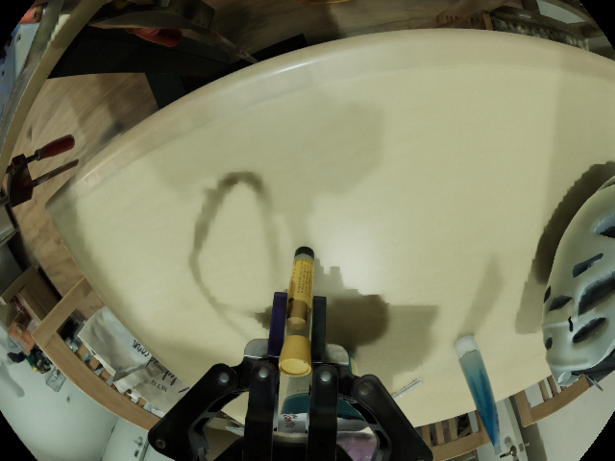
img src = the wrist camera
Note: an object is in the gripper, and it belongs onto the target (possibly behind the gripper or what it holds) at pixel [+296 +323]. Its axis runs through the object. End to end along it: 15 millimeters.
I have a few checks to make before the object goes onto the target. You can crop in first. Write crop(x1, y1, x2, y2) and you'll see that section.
crop(250, 300, 350, 400)
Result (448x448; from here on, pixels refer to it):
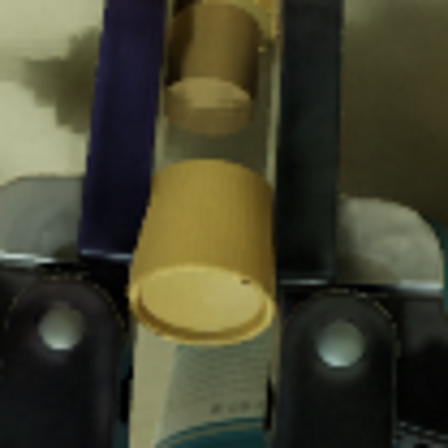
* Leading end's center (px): (209, 201)
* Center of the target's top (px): (207, 107)
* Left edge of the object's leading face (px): (142, 193)
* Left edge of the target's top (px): (159, 101)
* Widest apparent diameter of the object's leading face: 136 px
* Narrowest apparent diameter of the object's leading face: 84 px
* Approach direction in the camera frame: [0.06, -0.50, 0.86]
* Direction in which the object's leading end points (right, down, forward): [0.03, -0.40, 0.92]
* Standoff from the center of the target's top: 0.0134 m
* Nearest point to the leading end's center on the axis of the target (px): (195, 198)
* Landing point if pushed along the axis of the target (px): (220, 110)
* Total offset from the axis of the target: 0.0016 m
